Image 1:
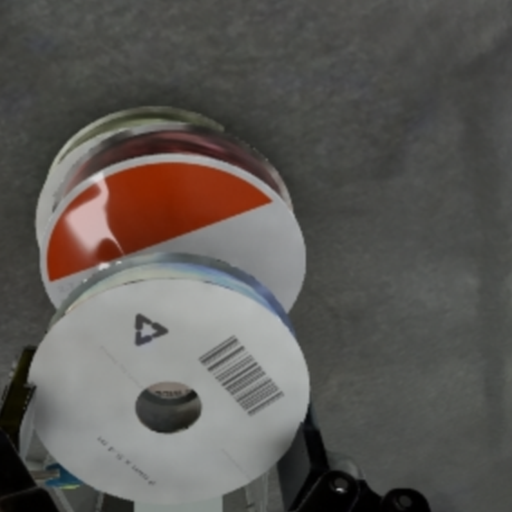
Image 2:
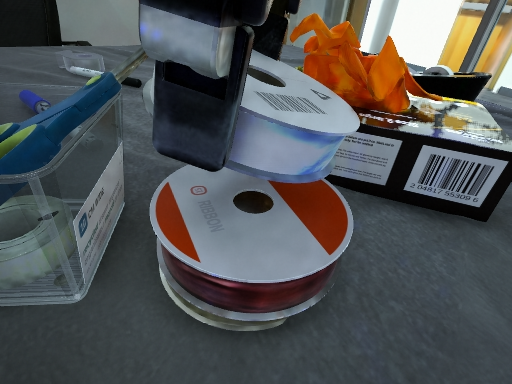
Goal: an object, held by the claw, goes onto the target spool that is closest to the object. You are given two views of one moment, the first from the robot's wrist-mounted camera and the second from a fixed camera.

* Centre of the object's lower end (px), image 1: (170, 372)
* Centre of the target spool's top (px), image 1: (172, 276)
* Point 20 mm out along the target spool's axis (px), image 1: (171, 313)
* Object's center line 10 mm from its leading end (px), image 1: (170, 390)
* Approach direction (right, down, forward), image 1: [0.06, -0.55, 0.83]
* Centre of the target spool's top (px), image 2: (253, 200)
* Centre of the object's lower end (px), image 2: (246, 120)
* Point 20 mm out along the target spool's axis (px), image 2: (256, 165)
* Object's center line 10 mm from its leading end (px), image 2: (254, 98)
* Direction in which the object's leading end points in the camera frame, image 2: [-0.36, 0.75, 0.55]
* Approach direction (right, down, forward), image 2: [-0.08, 0.82, 0.57]
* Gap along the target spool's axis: 40.8 mm
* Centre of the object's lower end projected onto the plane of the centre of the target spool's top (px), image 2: (240, 198)
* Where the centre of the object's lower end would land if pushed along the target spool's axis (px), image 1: (171, 289)

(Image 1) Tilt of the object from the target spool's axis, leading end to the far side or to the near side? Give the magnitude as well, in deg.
16° to the far side

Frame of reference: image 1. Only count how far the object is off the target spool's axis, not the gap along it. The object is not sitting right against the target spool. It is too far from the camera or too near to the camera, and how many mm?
Too far from the camera, by 6.3 mm.

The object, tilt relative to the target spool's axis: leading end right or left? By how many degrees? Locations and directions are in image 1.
1° left

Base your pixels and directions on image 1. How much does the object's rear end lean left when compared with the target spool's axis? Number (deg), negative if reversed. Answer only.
-1

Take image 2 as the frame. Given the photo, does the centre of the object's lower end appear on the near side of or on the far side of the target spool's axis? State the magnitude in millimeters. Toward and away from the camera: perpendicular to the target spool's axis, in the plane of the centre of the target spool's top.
0.2 mm to the far side
